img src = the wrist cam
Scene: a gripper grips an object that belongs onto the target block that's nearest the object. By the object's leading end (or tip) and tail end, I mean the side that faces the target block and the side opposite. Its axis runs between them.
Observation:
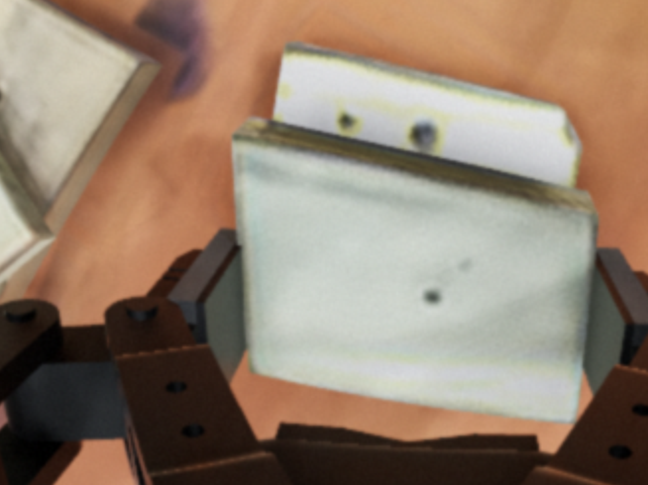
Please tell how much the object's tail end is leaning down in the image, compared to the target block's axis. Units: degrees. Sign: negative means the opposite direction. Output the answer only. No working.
7.1
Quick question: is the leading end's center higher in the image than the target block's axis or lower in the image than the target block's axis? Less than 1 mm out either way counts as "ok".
Lower
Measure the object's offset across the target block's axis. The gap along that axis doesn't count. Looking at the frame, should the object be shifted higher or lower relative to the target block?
Higher
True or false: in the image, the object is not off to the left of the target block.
False
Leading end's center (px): [416, 265]
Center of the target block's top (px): [421, 164]
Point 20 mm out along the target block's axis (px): [418, 175]
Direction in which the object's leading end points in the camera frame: [-0.04, -0.15, 0.99]
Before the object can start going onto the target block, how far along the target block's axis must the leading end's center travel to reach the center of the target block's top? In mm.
Hard to tell from nearly end-on: probably 0 to 12 mm. A look from the side would help.
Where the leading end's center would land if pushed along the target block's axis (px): [417, 257]
